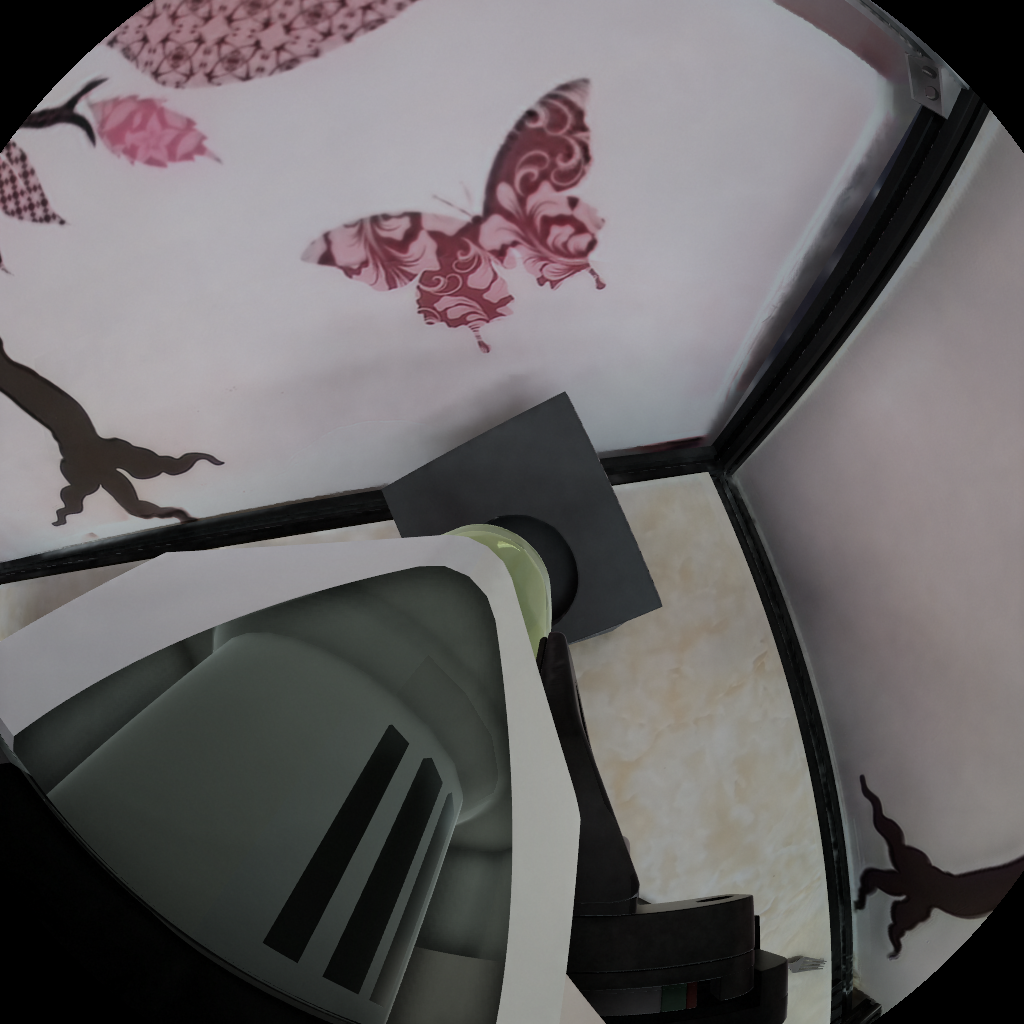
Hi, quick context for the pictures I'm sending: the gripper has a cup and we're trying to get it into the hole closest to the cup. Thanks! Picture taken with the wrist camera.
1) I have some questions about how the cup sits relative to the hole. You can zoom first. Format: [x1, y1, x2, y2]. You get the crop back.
[400, 470, 630, 700]
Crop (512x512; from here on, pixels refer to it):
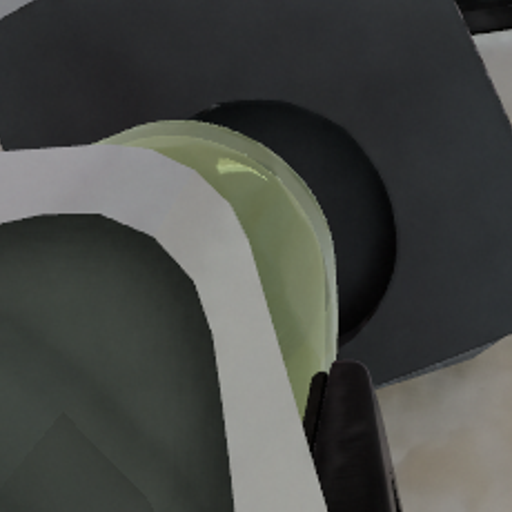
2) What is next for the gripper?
Swing the cup's rear end 12° toward the top of the picture, pivoting on its leading end. Move the cup 7.6 mm to the right and 1.4 mm toward the bottom of the picture. Then push it straight in.
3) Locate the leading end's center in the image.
(194, 254)
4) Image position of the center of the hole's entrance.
(258, 236)
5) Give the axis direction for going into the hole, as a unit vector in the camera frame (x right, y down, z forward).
[0.25, -0.07, 0.97]
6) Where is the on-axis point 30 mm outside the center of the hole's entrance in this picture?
(224, 266)
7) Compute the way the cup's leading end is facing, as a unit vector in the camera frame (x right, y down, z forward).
[0.22, -0.27, 0.94]
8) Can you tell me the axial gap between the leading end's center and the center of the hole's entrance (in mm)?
27.0
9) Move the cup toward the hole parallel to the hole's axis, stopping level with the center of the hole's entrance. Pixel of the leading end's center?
(228, 229)
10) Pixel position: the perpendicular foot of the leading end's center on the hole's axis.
(227, 263)
